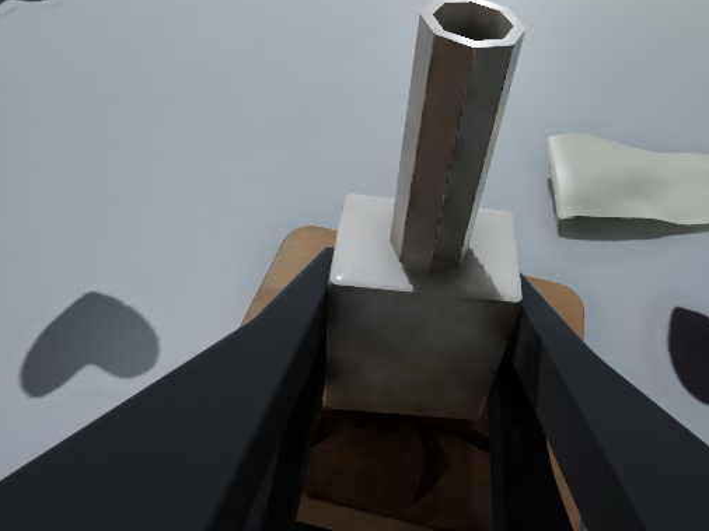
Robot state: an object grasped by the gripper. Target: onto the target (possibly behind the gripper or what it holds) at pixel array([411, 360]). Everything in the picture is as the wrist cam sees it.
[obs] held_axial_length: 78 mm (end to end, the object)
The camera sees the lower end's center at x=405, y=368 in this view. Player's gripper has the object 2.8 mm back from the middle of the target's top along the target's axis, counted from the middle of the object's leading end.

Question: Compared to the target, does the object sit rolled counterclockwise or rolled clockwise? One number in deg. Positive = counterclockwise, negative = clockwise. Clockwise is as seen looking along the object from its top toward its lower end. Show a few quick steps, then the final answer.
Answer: Across its lower end, its midline runs from x=331, y=362 to x=478, y=374
Matched to the target, that would run from x=333, y=351 to x=477, y=386
So it's rolled about 10° counterclockwise
Answer: 10
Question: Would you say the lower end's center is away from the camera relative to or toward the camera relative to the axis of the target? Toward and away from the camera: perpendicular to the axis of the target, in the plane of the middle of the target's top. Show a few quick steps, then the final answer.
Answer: Lower end at x=405, y=368, target at x=411, y=360
Gap along the axis ≈ 2.8 mm
Pushed straight on, it lands at x=403, y=375
Its miss has a component of 16.6 px toward the camera
Scale that way ≈ 4.24 px/mm
Offset = 16.6 / 4.24 = 3.9 mm
Answer: Toward
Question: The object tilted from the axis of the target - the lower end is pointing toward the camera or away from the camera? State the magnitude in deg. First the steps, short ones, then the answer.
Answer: If it were straight, the object would be seen about 31° from end-on
It's seen about 32° from end-on
Its top leans 32 - 31 = 1° away from the camera, so its lower end points toward the camera
Answer: Toward, 1 degree
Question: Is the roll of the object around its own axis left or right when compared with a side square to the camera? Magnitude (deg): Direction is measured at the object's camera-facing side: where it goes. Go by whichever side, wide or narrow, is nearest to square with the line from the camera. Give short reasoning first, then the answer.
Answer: Across its lower end, its midline runs from x=331, y=362 to x=478, y=374
Square to the camera, that would run from x=332, y=354 to x=477, y=382
So it's rolled about 7° right
Answer: Right, 7 degrees
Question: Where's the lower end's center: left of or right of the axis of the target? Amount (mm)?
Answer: Left, 0.8 mm
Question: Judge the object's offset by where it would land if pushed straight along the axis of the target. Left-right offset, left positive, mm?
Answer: 0.8 mm
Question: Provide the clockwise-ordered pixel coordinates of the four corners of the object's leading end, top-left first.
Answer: x=337, y=319, x=476, y=332, x=479, y=422, x=323, y=409
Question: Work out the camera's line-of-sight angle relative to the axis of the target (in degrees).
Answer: 32 degrees
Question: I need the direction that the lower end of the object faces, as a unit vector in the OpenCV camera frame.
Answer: [-0.15, 0.72, 0.67]
